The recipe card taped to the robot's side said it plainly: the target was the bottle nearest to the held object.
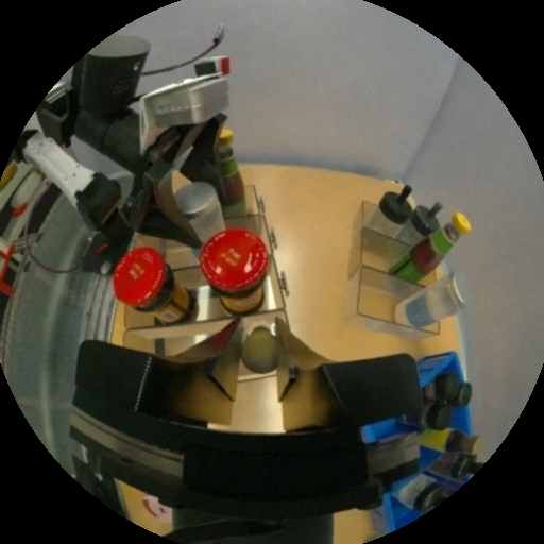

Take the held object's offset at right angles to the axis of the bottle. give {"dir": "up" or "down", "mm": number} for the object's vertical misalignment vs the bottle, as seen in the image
{"dir": "down", "mm": 13.0}
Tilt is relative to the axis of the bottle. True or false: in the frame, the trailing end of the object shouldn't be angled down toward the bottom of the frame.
True
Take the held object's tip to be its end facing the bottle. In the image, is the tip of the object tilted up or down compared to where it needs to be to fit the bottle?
up
